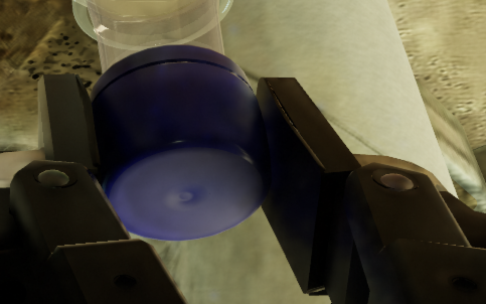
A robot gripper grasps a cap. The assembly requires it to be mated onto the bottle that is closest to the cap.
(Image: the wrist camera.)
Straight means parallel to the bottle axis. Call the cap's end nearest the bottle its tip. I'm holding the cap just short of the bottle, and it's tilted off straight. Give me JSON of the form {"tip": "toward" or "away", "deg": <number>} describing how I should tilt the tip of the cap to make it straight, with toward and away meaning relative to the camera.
{"tip": "toward", "deg": 8}
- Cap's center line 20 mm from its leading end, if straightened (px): (183, 197)
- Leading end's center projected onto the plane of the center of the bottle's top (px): (164, 79)
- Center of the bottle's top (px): (164, 76)

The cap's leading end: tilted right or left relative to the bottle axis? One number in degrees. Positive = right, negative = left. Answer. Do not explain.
-1

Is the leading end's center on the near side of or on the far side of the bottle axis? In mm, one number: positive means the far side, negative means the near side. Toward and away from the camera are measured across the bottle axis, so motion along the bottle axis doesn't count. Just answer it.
+0.7
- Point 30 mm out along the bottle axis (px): (187, 224)
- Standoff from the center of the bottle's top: 4.7 mm
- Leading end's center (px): (167, 100)
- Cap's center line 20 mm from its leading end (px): (183, 188)
